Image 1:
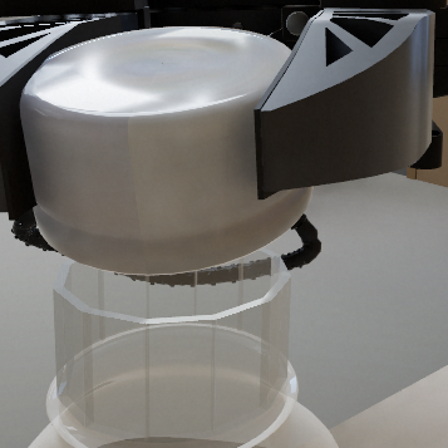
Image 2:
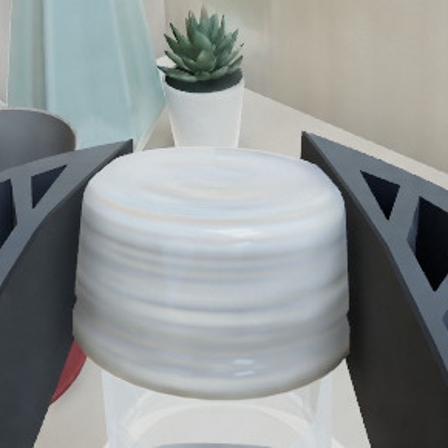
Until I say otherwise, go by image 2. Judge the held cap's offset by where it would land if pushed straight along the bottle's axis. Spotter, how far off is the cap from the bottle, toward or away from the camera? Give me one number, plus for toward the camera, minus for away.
+2 mm
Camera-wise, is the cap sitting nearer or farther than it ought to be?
nearer
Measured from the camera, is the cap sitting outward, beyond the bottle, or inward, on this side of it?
Inward
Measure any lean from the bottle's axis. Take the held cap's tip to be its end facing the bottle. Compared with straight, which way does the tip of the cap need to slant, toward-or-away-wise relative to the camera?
Away from the camera
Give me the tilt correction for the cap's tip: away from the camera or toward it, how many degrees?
Away from the camera, 16°
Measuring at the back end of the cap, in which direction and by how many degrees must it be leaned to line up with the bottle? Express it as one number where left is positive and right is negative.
+4°
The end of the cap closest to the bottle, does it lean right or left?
It leans left.
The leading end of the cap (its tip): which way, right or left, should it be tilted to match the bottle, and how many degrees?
Right, 4°
